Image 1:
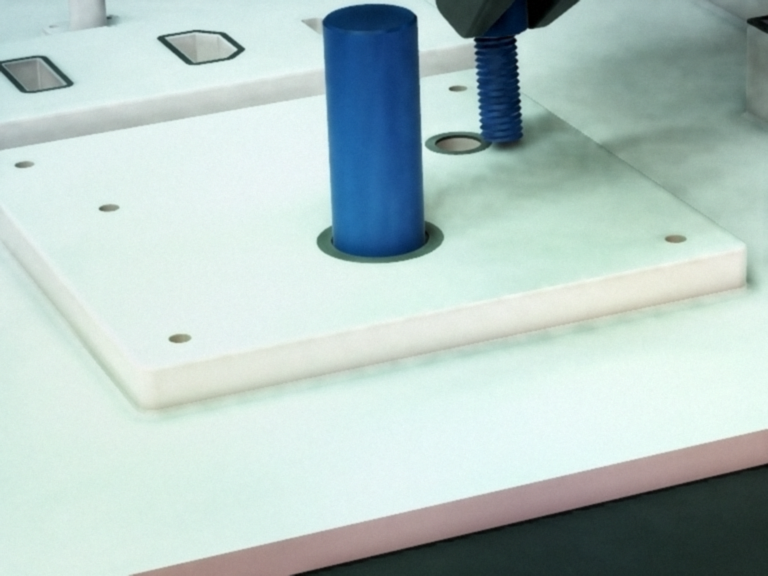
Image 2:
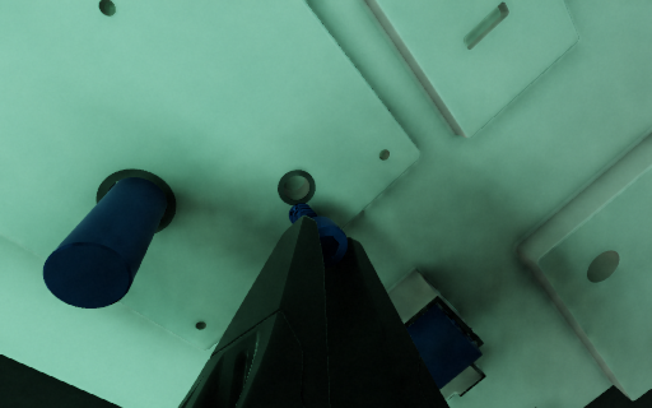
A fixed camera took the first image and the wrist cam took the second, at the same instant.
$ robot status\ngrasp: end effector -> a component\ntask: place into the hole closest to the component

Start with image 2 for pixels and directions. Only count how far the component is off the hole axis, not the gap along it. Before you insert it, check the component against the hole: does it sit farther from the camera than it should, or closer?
Farther
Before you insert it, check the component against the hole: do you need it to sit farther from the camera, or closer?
Closer
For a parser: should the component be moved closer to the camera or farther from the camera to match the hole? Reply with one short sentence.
It should be moved closer to the camera.
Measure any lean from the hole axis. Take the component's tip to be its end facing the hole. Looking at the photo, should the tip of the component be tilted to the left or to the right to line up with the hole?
To the right.
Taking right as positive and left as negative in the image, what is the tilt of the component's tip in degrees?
-7°
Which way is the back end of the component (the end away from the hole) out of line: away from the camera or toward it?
Toward it
